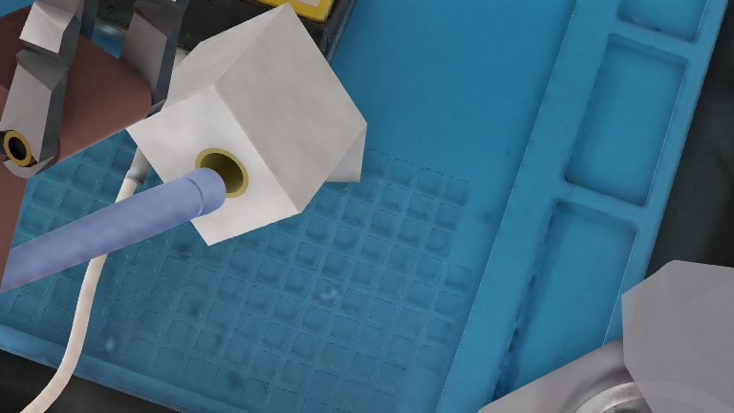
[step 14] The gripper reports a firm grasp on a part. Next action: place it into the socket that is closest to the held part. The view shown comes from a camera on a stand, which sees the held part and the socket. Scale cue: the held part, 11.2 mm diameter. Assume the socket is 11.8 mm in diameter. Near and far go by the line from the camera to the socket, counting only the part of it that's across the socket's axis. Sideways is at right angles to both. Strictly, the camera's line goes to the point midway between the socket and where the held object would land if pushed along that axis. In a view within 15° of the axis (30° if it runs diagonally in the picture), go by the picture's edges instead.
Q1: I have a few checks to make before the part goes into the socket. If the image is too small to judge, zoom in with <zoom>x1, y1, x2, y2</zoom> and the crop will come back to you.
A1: <zoom>120, 140, 320, 340</zoom>
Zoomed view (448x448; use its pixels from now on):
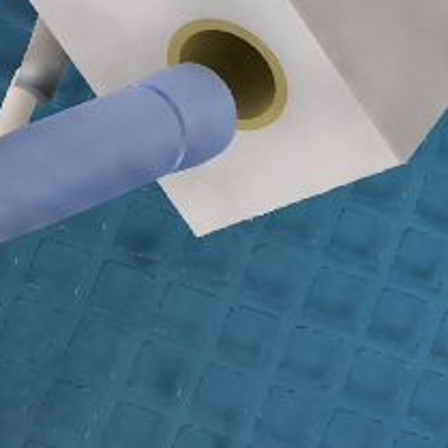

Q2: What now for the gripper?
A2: Tilt the part's back end 17° right and 11° away from the camera, pivoting on its leading end. Then guide it straight in.
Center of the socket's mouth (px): (227, 74)
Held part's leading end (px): (201, 108)
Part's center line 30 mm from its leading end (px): (37, 175)
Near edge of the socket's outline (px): (252, 44)
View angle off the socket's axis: 44°
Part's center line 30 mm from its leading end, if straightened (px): (70, 266)
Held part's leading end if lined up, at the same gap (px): (200, 106)
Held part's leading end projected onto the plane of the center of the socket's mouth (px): (228, 76)
